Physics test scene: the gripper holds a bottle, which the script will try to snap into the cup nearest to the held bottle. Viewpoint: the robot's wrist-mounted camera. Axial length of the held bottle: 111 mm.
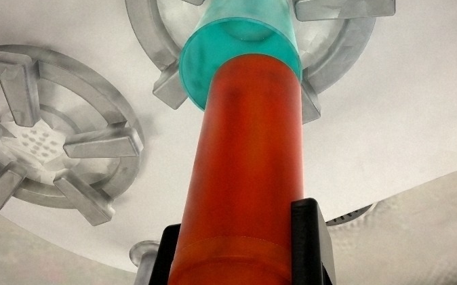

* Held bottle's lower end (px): [255, 91]
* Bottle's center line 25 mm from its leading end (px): [251, 131]
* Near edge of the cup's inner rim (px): [246, 20]
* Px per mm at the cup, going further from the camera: 2.2
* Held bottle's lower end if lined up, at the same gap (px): [239, 79]
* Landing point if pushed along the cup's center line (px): [255, 86]
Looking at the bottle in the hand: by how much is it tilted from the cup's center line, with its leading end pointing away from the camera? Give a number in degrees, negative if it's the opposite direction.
-1
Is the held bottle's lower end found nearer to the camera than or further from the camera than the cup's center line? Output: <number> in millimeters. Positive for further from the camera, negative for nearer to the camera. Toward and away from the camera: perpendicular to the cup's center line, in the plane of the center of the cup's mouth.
+4.4
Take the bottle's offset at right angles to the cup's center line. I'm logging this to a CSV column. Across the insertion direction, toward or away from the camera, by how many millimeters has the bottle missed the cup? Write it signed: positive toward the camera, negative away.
-4.4
